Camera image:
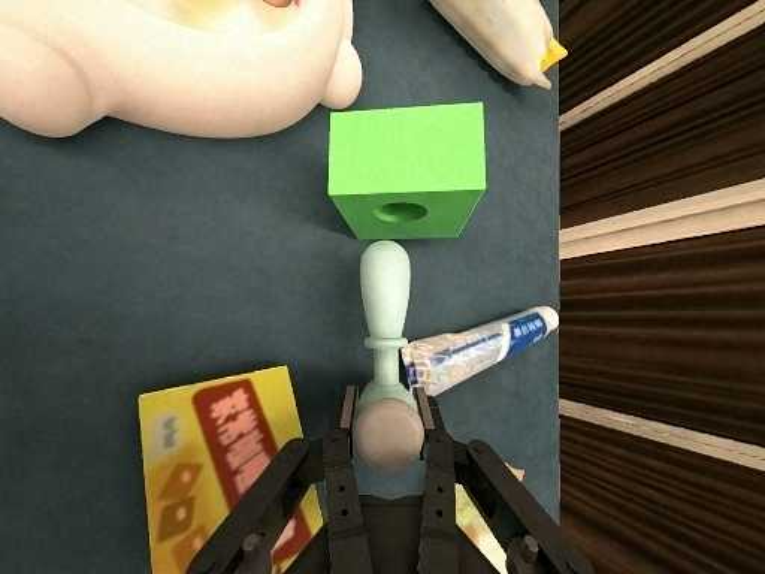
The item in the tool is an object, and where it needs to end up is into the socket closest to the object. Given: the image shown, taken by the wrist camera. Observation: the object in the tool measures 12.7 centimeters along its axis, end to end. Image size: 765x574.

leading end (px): [384, 240]
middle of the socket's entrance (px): [400, 213]
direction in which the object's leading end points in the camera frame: [-0.01, -0.99, 0.14]
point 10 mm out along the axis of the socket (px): [400, 228]
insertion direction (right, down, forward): [0.01, -0.99, 0.12]
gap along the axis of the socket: 13.9 mm
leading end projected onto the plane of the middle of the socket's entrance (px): [385, 220]

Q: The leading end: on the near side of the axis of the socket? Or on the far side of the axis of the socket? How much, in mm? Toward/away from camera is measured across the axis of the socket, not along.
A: Can't tell exactly from this view: somewhere between 5.0 mm to the far side and 16.0 mm to the far side. I'd look again from closer, or from another side.

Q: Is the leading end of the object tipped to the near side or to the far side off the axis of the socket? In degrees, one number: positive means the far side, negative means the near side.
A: 1
